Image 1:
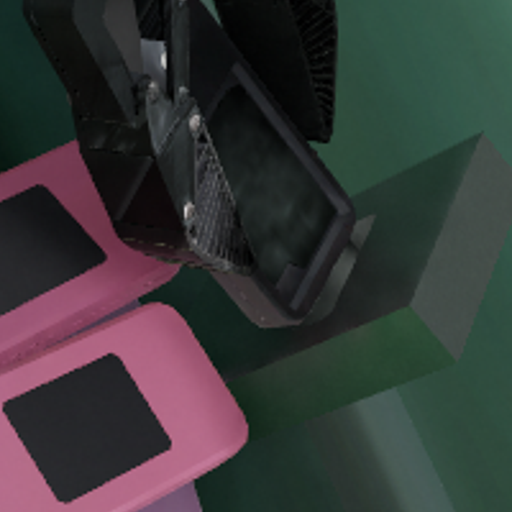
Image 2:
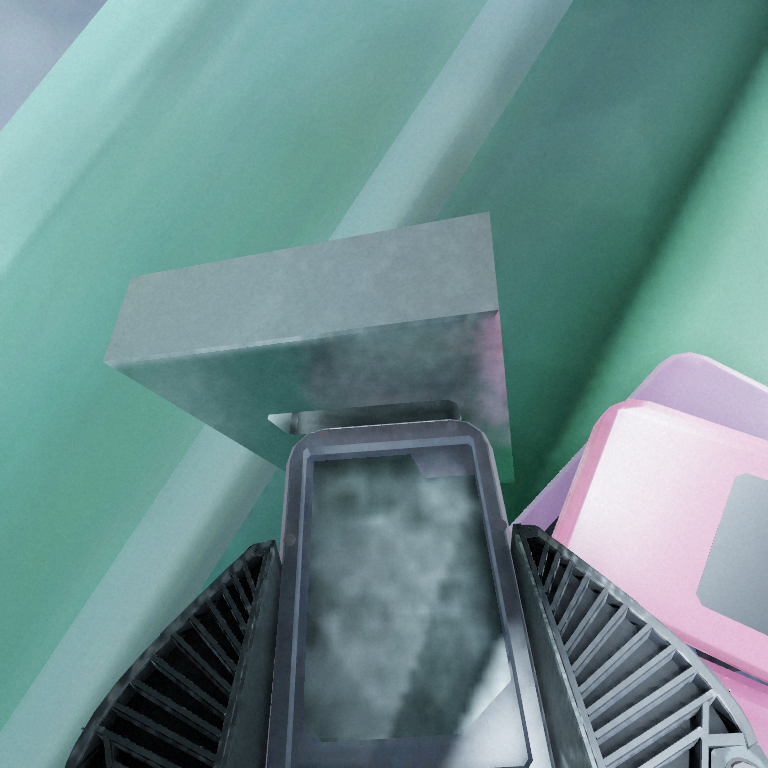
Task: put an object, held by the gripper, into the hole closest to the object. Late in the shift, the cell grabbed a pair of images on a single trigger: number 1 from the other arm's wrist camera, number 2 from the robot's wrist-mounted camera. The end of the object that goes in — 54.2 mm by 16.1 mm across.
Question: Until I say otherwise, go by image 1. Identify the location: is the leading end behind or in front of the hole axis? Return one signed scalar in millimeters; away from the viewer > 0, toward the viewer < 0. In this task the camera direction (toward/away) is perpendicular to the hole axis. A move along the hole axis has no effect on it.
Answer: -4
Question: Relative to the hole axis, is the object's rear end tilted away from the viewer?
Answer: No
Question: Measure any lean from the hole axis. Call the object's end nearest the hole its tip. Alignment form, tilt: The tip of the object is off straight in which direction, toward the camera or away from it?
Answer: The tip is off straight by 10° away from the camera.
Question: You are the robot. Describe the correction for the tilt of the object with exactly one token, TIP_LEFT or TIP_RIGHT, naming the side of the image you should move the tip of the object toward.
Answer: TIP_RIGHT
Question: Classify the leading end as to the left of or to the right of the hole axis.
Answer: Left
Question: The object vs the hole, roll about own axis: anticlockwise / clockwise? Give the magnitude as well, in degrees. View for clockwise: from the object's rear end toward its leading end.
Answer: Clockwise, 12 degrees
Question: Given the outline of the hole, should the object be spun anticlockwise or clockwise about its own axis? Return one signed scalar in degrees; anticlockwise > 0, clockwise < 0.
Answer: 12
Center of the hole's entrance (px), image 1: (335, 270)
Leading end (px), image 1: (316, 277)
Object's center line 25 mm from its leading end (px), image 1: (274, 225)
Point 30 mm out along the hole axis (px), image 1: (278, 205)
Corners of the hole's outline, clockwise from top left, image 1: (340, 229), (378, 211), (329, 315), (290, 333)
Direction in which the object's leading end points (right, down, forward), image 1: [0.60, 0.61, 0.51]
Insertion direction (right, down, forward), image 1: [0.66, 0.67, 0.34]
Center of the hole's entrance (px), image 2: (363, 418)
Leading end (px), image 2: (388, 433)
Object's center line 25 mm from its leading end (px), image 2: (393, 519)
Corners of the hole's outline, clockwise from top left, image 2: (262, 415), (455, 398), (462, 422), (288, 435)
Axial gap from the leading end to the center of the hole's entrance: 4 mm
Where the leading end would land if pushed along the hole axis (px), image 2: (388, 419)
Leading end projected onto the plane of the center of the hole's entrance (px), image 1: (324, 286)
